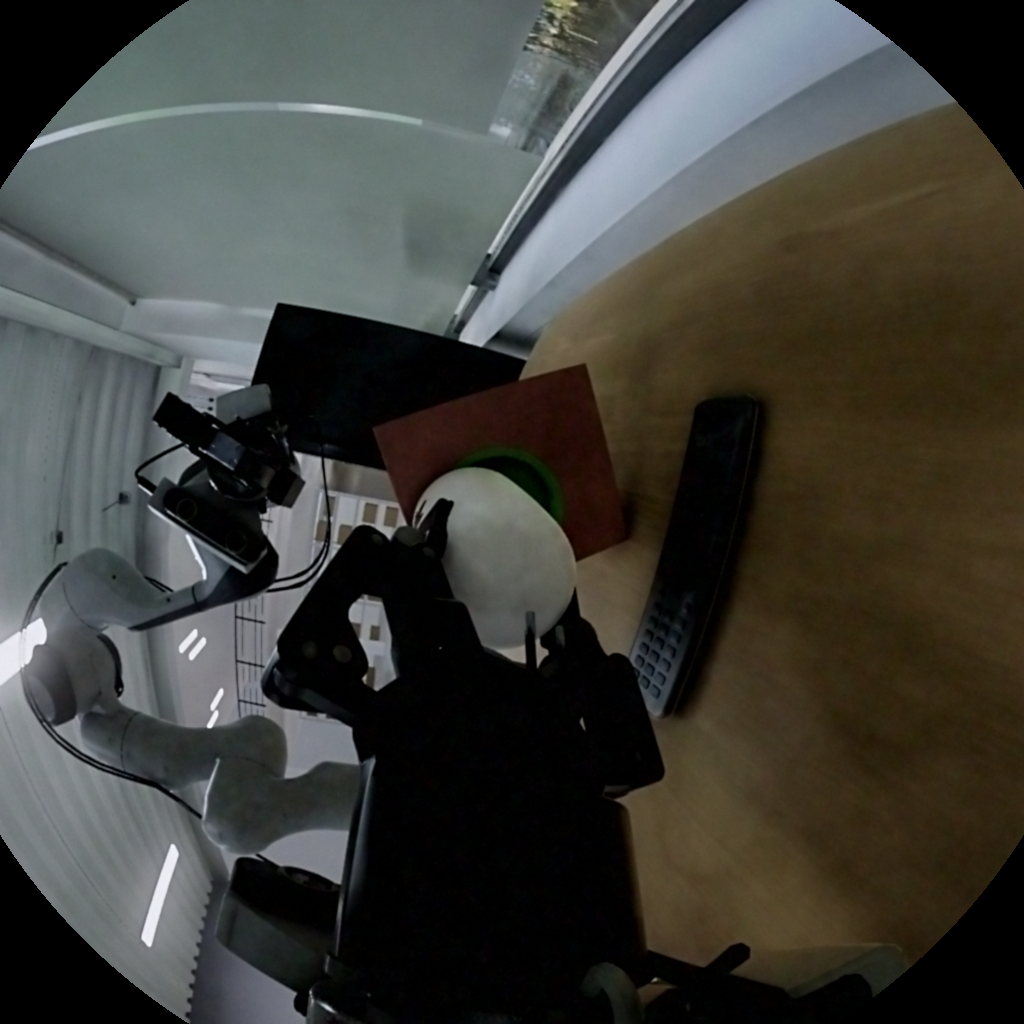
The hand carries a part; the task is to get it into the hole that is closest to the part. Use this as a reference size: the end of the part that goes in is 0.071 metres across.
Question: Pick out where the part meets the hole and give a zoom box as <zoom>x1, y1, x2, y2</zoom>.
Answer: <zoom>300, 410, 610, 720</zoom>
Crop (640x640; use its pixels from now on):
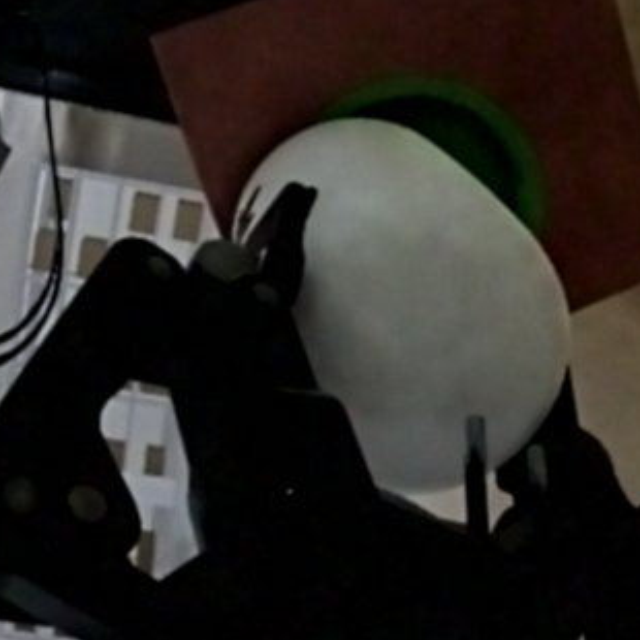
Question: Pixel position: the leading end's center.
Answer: [355, 237]
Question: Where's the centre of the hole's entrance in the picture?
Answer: [413, 217]
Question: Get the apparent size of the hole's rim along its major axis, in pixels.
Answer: 242
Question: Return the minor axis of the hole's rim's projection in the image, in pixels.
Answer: 228
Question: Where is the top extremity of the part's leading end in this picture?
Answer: [353, 117]
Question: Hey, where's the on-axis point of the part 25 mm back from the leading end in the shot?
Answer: [368, 264]
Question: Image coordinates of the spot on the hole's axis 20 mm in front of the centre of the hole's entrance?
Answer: [431, 232]
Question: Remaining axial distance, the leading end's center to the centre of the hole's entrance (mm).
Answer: 4.0 mm
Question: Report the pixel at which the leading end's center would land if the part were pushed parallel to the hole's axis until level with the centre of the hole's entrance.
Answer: [352, 234]
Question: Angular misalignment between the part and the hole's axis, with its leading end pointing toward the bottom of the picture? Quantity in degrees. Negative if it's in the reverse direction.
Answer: -2
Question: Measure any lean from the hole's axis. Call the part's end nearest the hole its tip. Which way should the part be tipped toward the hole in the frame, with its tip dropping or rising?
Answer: dropping
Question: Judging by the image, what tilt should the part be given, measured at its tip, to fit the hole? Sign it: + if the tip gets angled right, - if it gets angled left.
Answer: -2°
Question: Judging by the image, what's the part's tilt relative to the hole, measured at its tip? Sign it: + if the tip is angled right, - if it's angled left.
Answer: 2°
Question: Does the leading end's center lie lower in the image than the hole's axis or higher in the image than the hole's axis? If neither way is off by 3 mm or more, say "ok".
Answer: lower
